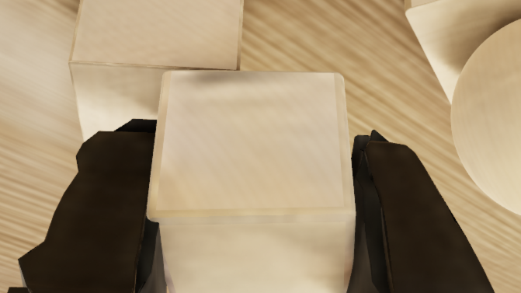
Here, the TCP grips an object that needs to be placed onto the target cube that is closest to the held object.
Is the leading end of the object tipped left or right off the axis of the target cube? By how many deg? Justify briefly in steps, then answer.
Leading end at x=258, y=125
20 mm back along its center line: x=257, y=219
If it were straight, that would be at x=257, y=226
The difference has a component of 2.0 px left
At about 5.99 px/mm, that's 2.0 / 5.99 = 0.3 mm
Its tail end leans asin(0.3 / 20) = 1° that way, so its leading end points right
Final answer: right, 1 degree
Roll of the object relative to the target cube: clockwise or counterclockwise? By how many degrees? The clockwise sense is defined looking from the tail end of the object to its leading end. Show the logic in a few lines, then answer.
Across its leading end, its midline runs from x=172, y=126 to x=344, y=125
Matched to the target cube, that would run from x=172, y=120 to x=343, y=131
So it's rolled about 7° counterclockwise
Final answer: counterclockwise, 7 degrees
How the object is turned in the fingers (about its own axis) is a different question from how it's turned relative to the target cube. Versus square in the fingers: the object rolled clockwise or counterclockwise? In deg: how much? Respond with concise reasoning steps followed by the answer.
Across its leading end, its midline runs from x=172, y=126 to x=344, y=125
Square in the fingers, that would run from x=172, y=122 to x=344, y=129
So it's rolled about 5° counterclockwise
Final answer: counterclockwise, 5 degrees
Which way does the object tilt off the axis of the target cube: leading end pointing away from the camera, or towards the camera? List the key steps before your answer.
If it were straight, the object would be seen about 58° from end-on
It's seen about 51° from end-on
Its tail end leans 58 - 51 = 7° towards the camera, so its leading end points away from the camera
Final answer: away
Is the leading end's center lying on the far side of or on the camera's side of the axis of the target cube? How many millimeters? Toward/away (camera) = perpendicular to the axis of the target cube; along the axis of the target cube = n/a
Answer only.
camera's side, 7.4 mm
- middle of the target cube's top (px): x=156, y=111
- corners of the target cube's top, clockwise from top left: x=66, y=62, x=239, y=72, x=230, y=153, x=83, y=146
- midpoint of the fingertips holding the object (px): x=258, y=175
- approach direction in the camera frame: [-0.01, -0.82, 0.57]
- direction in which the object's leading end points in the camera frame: [-0.01, -0.75, 0.66]
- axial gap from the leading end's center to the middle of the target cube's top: 6.7 mm
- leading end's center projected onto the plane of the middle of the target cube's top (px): x=258, y=95
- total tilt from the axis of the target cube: 7 degrees
